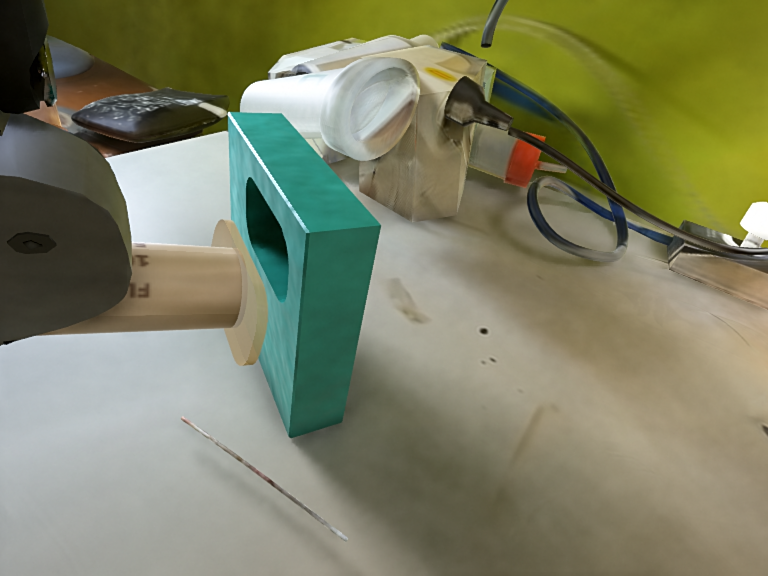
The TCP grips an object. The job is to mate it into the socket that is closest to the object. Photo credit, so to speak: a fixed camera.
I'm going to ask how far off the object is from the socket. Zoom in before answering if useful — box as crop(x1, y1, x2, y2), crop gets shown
crop(20, 20, 480, 480)
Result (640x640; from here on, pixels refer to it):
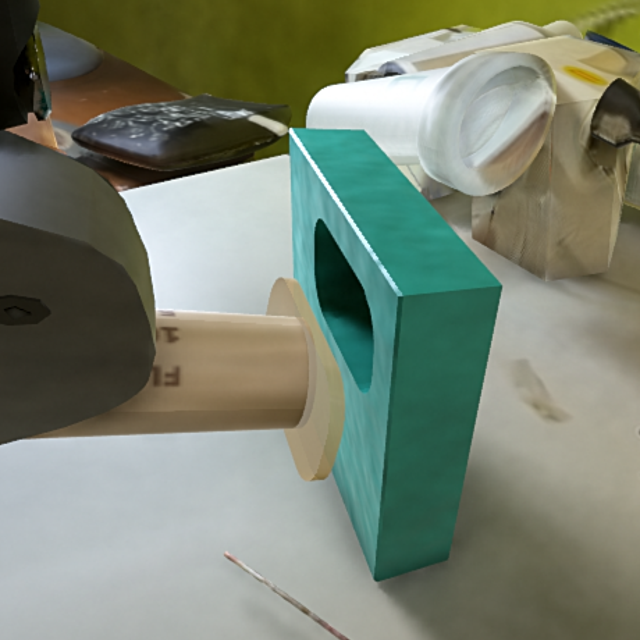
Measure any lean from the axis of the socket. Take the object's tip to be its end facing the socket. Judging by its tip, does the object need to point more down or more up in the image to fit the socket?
up
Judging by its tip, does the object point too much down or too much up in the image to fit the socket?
down
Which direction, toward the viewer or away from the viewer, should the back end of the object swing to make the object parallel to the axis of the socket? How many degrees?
away, 7°
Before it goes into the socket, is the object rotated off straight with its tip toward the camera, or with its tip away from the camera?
It's rotated with its tip away from the camera.
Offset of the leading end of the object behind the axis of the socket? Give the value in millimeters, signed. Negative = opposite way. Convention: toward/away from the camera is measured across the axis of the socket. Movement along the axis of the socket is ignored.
-20.6
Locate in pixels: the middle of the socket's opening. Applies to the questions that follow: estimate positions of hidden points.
(340, 302)
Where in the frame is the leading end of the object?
(304, 372)
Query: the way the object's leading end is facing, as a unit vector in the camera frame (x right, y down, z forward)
[0.82, 0.01, 0.58]
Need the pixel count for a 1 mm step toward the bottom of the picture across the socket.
5.0
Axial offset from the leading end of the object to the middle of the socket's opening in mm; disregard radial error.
12.7 mm
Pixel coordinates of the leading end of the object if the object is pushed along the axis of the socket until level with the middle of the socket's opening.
(378, 361)
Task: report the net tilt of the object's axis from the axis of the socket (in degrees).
12°
